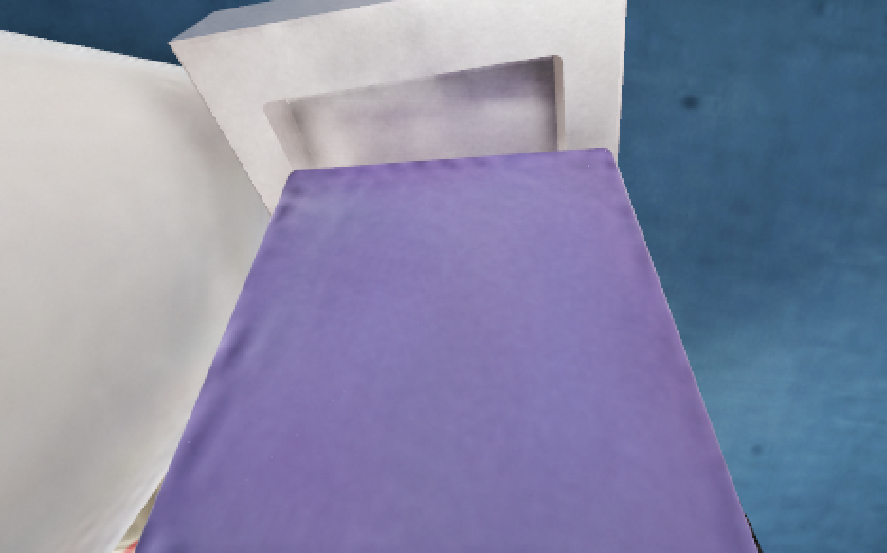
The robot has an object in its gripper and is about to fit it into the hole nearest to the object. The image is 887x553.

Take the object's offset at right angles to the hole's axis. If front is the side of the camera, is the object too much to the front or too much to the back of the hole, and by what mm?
Too much to the back, 10 mm.

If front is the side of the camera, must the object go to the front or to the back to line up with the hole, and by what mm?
To the front, 10 mm.

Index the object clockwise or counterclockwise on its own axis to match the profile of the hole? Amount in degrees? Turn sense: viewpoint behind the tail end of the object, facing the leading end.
Counterclockwise, 5°

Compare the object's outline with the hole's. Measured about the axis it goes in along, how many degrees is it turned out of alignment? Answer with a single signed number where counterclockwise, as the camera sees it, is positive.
-5 degrees

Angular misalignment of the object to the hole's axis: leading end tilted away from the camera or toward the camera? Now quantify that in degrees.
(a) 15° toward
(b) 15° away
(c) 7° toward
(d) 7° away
c

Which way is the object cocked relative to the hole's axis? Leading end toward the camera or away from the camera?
Toward

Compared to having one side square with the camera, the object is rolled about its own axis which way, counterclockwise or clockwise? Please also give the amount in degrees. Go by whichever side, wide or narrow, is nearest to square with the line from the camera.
Counterclockwise, 5°

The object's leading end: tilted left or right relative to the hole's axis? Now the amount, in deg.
Right, 1°

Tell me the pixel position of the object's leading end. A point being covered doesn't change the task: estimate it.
(462, 253)

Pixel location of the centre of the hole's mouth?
(438, 200)

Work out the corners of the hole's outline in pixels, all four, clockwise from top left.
(259, 103), (563, 53), (569, 271), (357, 296)

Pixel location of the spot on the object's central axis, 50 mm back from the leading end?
(462, 468)

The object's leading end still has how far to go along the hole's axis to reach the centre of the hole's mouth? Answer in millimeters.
11 mm

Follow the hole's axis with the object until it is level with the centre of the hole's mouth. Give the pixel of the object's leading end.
(462, 226)
